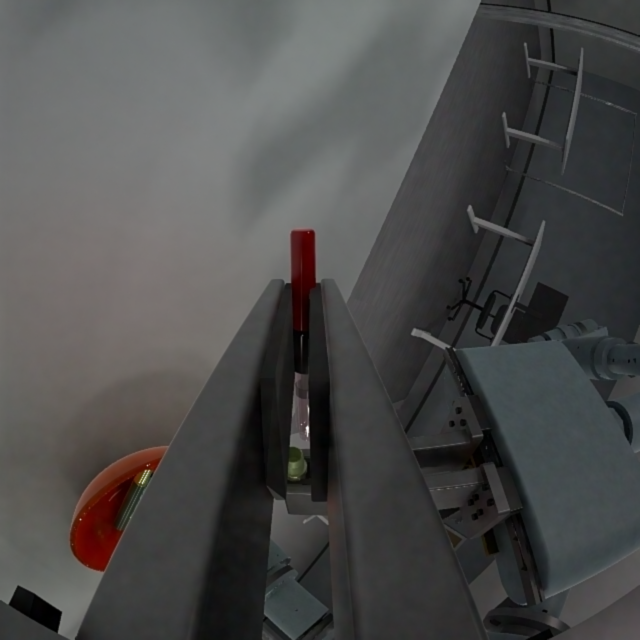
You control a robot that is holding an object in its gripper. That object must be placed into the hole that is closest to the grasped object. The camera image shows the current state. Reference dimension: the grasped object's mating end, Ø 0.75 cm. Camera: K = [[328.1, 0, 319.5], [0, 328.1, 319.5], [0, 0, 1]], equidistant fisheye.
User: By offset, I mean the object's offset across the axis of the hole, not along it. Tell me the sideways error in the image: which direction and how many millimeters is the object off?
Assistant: Right, 6 mm
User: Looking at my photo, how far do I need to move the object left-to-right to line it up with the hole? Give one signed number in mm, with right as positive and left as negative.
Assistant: -6 mm
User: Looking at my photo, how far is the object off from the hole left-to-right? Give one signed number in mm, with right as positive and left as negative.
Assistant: +6 mm
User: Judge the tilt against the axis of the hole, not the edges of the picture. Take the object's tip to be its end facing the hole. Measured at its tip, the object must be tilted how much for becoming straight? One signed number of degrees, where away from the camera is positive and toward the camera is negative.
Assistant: +11.7°
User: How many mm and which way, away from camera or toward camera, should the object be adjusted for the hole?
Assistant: 2 mm away from the camera.
